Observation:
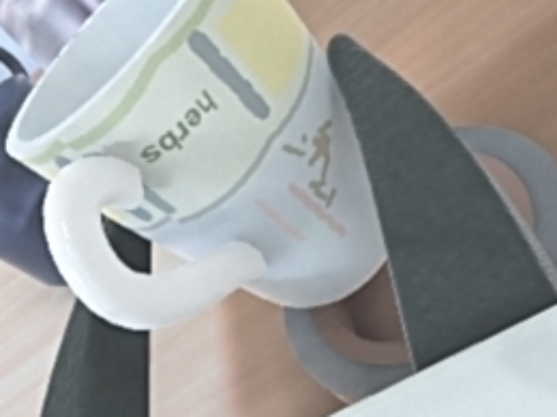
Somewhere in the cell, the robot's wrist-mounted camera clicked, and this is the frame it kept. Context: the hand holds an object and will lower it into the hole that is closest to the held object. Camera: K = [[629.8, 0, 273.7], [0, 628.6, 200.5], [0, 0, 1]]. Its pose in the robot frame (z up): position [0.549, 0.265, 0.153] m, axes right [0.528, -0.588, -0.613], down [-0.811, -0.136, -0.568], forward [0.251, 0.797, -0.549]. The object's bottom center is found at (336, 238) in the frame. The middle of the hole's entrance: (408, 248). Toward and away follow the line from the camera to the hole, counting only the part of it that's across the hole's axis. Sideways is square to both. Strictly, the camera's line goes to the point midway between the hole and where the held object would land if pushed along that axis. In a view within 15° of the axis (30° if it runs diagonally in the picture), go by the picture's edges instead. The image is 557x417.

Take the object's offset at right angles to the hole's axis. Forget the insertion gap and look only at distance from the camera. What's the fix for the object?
Move it toward the camera.

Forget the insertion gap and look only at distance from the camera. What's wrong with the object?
Too far from the camera.

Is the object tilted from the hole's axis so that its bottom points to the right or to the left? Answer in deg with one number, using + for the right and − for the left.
1

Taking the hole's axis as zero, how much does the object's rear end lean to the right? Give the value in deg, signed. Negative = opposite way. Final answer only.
-1

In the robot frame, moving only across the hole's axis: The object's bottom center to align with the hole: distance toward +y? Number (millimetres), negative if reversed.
-22.5

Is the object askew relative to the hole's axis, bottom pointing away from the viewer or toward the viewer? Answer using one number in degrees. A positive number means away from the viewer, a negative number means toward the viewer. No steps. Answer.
-2

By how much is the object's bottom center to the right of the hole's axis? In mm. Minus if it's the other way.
-12.7

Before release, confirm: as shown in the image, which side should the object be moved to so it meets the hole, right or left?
Right

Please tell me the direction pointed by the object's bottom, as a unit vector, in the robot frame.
[0.00, -0.05, -1.00]

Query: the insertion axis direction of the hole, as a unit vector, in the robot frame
[0.00, 0.00, -1.00]

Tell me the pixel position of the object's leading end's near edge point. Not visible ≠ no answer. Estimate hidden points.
(372, 278)

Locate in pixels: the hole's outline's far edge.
(360, 204)

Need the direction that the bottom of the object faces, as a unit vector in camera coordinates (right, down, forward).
[0.64, 0.57, 0.51]

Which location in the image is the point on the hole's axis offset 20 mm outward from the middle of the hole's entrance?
(370, 207)

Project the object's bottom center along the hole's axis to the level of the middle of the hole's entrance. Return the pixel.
(344, 246)
